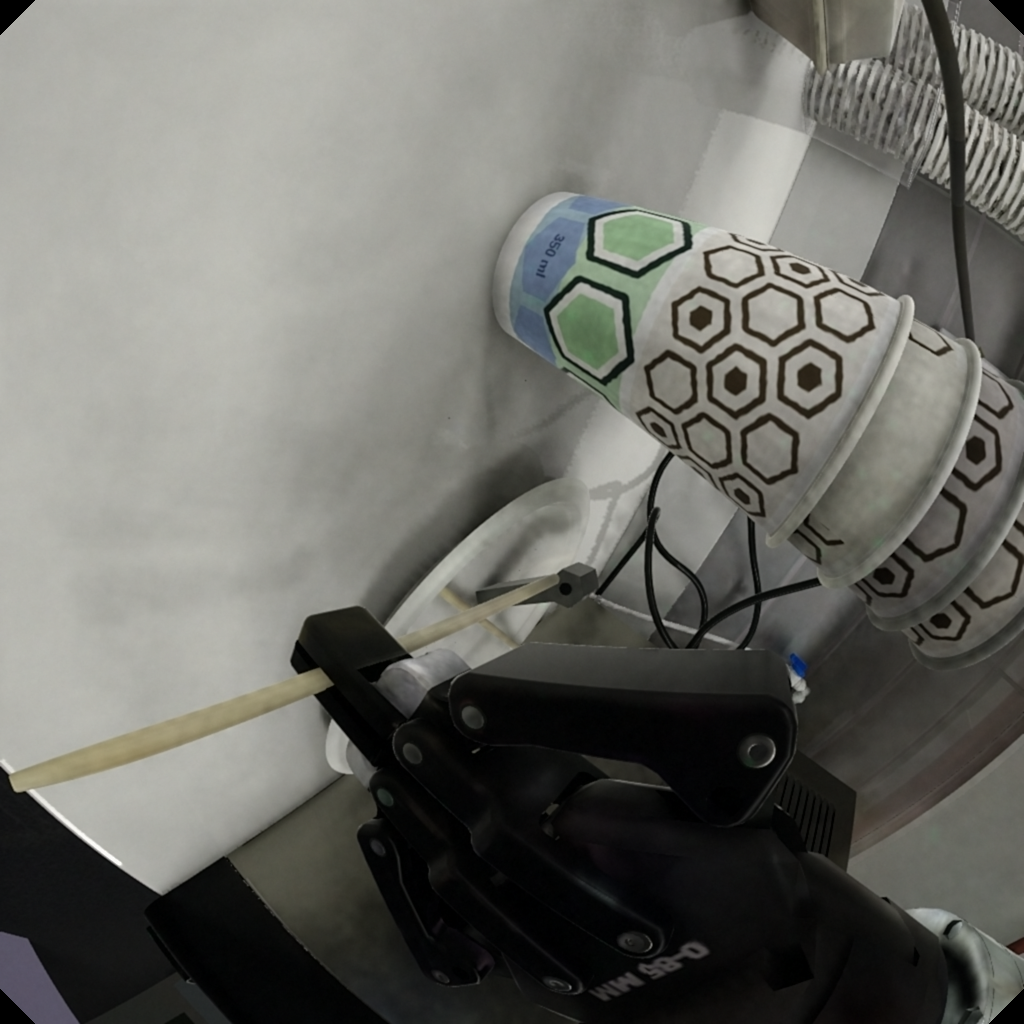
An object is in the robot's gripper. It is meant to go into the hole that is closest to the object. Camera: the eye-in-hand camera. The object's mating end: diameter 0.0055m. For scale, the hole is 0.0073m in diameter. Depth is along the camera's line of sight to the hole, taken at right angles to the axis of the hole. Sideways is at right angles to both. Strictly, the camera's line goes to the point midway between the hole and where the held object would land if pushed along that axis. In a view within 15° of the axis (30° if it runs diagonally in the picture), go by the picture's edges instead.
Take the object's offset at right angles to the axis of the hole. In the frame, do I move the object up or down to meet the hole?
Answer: down

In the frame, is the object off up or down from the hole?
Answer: up

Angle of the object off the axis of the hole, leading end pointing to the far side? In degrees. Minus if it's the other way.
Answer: -0.4

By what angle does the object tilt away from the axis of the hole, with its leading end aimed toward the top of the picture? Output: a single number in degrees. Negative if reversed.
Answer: 0.4

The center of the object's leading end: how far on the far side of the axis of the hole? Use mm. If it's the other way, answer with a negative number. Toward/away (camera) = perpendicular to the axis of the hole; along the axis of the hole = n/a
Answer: -9
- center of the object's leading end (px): [554, 578]
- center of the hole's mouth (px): [565, 589]
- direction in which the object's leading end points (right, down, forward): [0.46, -0.05, 0.89]
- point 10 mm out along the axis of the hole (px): [558, 592]
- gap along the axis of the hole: 28 mm
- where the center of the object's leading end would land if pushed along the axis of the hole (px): [574, 570]
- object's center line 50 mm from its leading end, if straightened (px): [507, 599]
